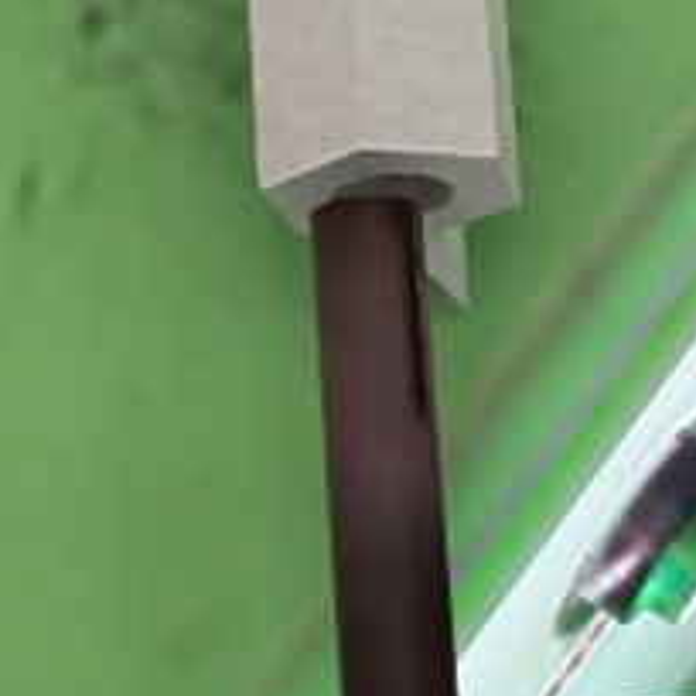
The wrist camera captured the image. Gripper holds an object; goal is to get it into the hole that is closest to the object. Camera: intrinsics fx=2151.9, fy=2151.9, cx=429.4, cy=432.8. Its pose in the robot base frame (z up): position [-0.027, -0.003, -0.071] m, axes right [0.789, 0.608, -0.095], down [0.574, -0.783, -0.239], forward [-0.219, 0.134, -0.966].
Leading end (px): (364, 211)
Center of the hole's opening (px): (392, 196)
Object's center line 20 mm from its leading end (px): (386, 509)
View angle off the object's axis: 73°
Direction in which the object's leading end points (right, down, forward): [-0.07, -0.98, 0.19]
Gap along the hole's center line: 2.3 mm
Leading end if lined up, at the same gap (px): (394, 228)
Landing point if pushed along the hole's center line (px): (362, 179)

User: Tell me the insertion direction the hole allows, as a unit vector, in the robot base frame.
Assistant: [-0.66, 0.75, 0.00]

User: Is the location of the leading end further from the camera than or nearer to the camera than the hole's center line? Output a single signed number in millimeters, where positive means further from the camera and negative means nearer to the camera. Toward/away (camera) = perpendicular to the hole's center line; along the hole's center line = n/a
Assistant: -3.6

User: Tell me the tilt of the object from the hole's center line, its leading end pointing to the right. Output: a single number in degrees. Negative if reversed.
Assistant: 0

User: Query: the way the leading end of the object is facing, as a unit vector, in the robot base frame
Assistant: [-0.66, 0.75, 0.06]

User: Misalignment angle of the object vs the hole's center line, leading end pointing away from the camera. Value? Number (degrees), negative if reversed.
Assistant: -4

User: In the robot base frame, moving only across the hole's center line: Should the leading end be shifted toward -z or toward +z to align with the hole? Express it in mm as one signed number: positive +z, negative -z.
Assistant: -3.8
